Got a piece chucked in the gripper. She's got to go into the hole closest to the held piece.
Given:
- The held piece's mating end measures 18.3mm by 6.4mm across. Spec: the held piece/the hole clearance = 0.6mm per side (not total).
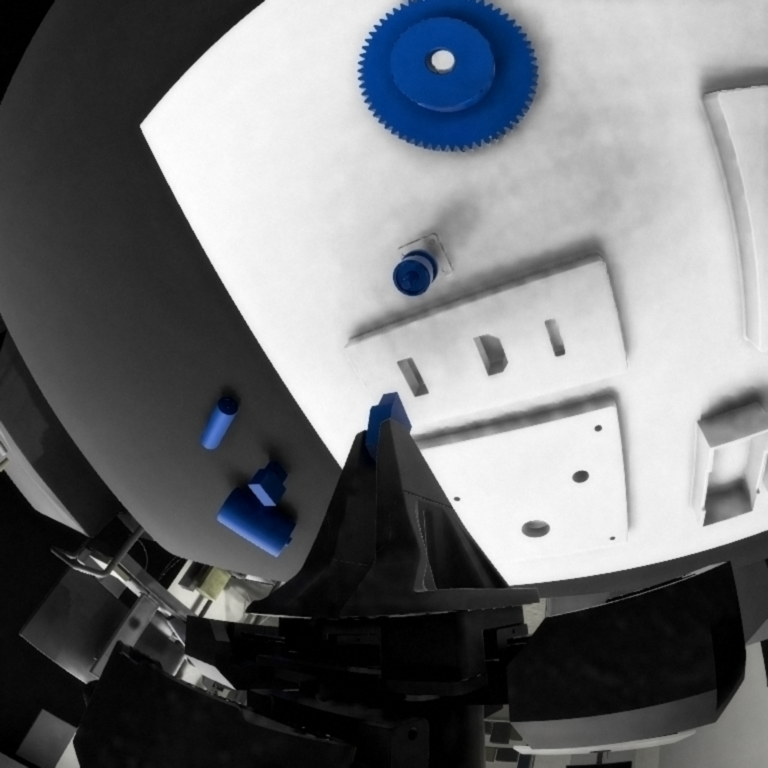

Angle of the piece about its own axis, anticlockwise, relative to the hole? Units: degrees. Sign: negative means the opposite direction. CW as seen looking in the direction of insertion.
-5.9
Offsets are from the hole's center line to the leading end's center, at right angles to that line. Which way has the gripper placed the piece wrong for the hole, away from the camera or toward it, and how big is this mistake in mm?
Away from the camera, 5.3 mm.
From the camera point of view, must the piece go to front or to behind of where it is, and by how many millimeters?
To front, 5.3 mm
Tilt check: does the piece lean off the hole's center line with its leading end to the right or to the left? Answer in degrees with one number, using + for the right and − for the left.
-1.4
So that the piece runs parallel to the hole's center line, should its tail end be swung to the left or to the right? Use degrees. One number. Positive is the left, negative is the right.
1.4
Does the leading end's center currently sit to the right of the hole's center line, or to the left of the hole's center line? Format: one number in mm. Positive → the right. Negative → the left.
-0.4
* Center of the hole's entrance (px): (413, 377)
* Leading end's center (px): (397, 410)
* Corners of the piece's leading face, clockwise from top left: (382, 394), (397, 391), (412, 426), (398, 428)
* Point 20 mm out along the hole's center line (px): (402, 403)
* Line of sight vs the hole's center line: 34.3 degrees
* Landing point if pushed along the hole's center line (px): (408, 386)
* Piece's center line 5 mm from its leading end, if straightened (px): (394, 418)
